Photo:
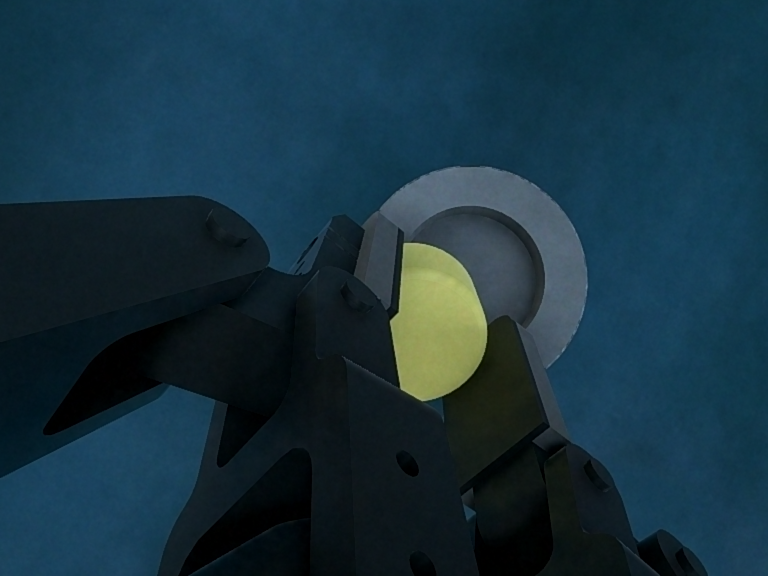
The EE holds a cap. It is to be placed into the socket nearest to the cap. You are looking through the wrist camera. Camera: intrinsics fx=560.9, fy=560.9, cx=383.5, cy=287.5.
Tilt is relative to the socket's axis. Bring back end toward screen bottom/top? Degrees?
Toward screen top, 26°

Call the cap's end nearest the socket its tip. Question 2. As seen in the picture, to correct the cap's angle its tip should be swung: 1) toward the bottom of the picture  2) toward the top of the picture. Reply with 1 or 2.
1
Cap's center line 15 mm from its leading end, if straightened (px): x=409, y=303
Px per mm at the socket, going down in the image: 4.0

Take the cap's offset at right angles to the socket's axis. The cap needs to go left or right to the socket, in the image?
Right

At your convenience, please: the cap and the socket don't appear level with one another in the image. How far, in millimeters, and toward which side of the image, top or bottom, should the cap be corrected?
Toward the top, 7.6 mm

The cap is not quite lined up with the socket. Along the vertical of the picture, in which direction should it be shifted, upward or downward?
Upward
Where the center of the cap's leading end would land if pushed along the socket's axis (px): x=409, y=308

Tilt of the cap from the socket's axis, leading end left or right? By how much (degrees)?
Left, 2°

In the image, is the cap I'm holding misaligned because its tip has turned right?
No
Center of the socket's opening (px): x=470, y=278
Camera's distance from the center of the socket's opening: 14.1 cm

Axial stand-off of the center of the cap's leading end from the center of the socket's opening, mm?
Unclear from nearly end-on: about 4 to 19 mm. A side view would help.
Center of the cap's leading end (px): x=409, y=306
